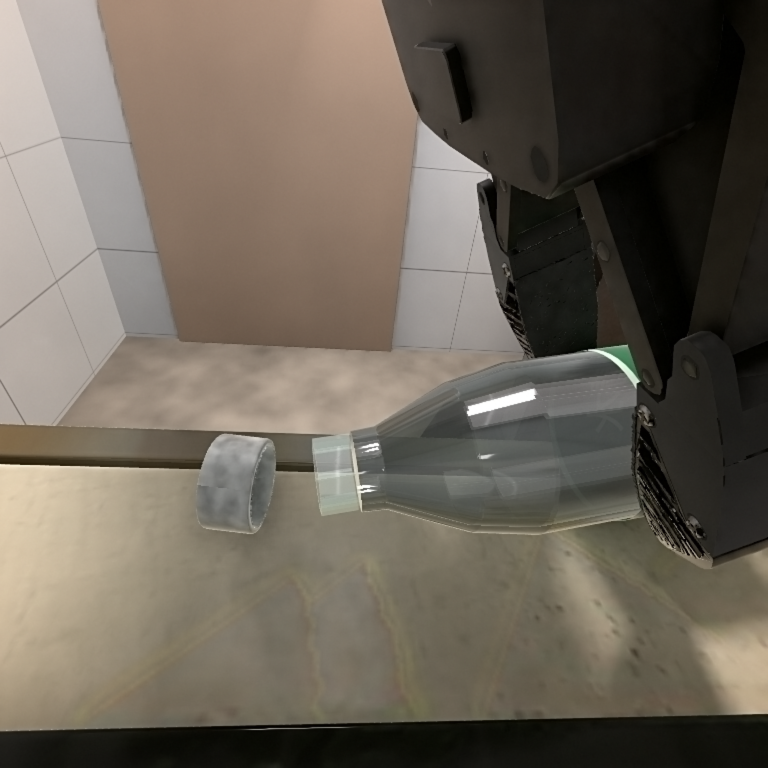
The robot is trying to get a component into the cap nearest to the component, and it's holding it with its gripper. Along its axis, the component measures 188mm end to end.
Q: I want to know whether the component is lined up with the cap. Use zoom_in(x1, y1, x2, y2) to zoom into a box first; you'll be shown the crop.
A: zoom_in(230, 300, 580, 650)
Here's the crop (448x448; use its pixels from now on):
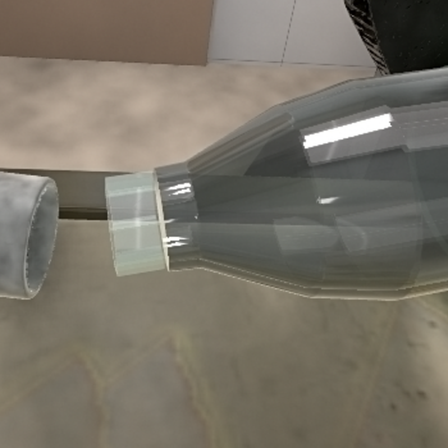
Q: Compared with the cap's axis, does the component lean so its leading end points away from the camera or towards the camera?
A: towards
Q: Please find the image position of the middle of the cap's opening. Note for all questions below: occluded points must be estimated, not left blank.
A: (42, 237)
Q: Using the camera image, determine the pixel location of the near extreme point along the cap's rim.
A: (28, 236)
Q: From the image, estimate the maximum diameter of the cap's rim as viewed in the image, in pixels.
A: 106 px
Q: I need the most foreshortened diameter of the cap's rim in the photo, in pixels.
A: 25 px
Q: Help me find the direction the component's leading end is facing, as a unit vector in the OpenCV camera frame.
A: [-0.98, 0.13, -0.14]
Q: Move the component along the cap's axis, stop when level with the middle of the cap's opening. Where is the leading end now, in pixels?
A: (44, 218)
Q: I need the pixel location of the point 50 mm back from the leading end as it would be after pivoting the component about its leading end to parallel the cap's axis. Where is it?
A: (316, 250)
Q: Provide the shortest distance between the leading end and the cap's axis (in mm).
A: 4.7 mm
